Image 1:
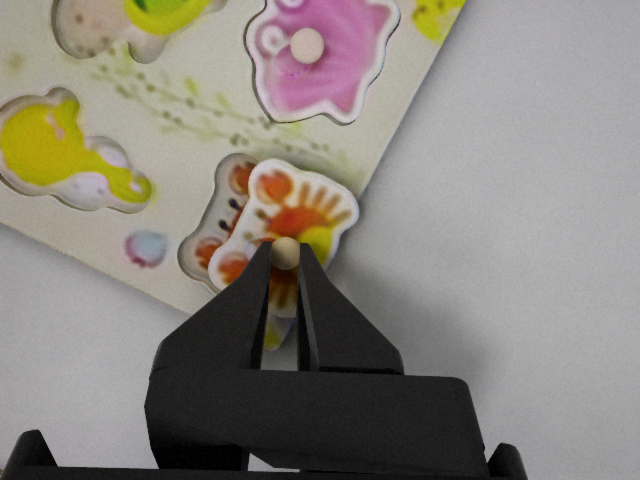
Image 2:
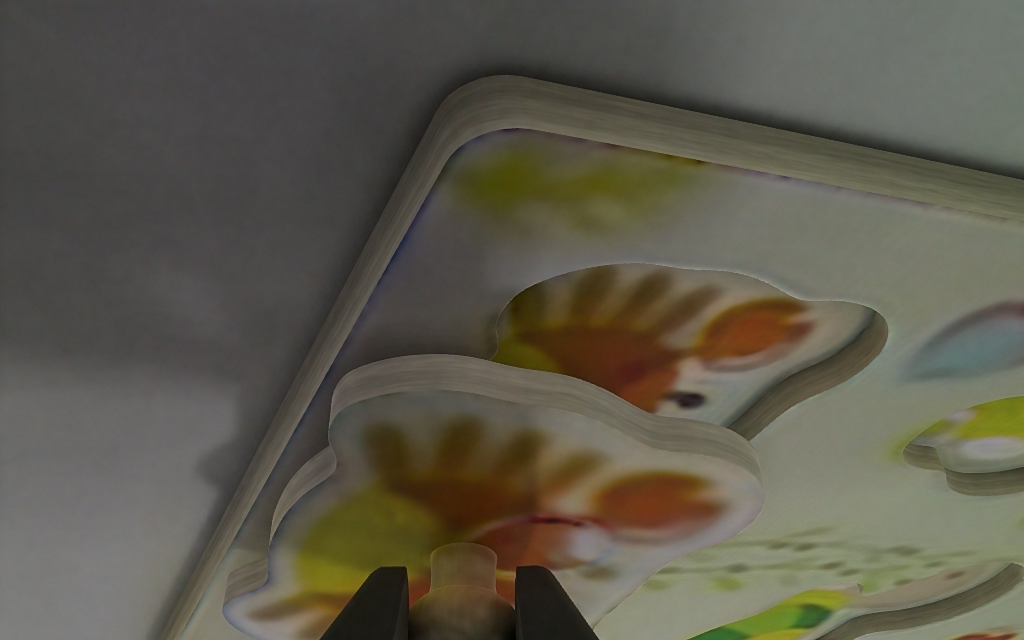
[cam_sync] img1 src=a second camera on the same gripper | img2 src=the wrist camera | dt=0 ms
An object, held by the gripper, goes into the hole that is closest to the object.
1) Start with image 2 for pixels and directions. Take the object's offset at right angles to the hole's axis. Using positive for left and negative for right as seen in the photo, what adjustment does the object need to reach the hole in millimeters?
-16 mm
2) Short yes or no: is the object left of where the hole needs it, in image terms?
Yes
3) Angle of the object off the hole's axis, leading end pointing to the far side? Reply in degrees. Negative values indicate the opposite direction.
6
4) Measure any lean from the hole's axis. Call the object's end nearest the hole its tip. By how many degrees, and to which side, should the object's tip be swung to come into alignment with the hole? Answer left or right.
7 degrees, left
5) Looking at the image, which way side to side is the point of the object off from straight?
Right
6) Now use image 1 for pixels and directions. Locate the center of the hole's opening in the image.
[245, 232]
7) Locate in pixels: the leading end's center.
[282, 239]
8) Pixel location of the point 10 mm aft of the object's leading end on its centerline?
[282, 247]
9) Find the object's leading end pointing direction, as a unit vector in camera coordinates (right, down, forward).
[-0.07, -0.29, 0.95]
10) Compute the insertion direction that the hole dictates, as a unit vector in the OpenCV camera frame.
[0.06, -0.19, 0.98]
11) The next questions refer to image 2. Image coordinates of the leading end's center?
[476, 533]
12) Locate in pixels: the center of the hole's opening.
[609, 432]
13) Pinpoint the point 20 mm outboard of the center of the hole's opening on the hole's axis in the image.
[647, 605]
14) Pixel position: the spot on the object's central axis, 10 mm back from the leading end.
[475, 622]
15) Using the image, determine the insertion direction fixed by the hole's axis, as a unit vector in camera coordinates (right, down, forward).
[-0.14, -0.83, 0.54]
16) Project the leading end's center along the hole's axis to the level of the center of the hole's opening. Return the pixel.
[465, 451]
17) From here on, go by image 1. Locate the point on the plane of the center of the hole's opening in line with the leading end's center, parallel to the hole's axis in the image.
[285, 234]
